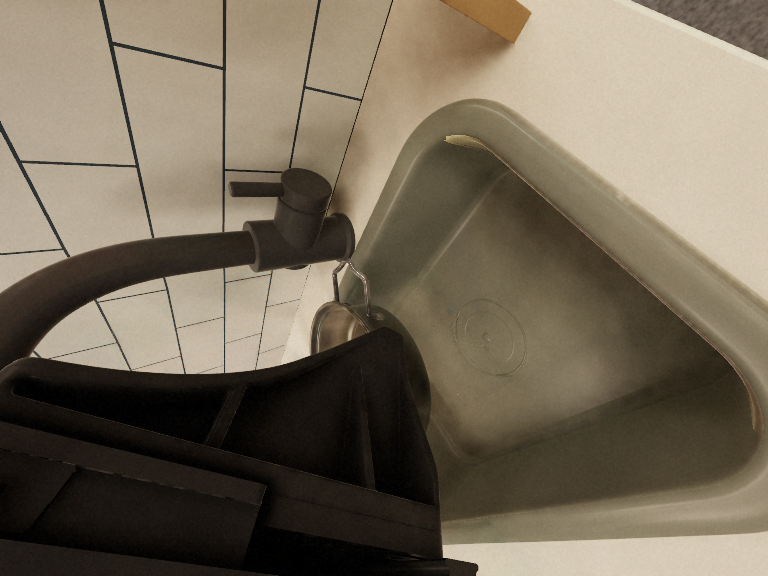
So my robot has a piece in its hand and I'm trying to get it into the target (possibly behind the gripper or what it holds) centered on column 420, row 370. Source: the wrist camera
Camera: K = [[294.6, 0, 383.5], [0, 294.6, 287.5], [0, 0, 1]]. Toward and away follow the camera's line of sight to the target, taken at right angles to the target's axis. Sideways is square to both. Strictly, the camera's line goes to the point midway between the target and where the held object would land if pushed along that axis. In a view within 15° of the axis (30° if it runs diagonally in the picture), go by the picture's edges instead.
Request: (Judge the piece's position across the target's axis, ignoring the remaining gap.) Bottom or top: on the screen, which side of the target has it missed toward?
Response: top
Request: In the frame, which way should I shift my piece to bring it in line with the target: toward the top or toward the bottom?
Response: bottom
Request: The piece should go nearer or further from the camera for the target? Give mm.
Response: Nearer, 25.3 mm.
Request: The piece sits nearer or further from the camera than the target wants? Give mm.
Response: Further, 25.3 mm.
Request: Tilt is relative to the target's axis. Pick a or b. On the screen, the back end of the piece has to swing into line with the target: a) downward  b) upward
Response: a
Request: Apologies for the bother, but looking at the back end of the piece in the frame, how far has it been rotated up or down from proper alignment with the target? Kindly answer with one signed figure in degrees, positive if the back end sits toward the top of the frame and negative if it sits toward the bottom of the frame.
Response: +4°
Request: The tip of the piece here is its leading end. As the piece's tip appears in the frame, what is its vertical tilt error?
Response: Tip tilted down
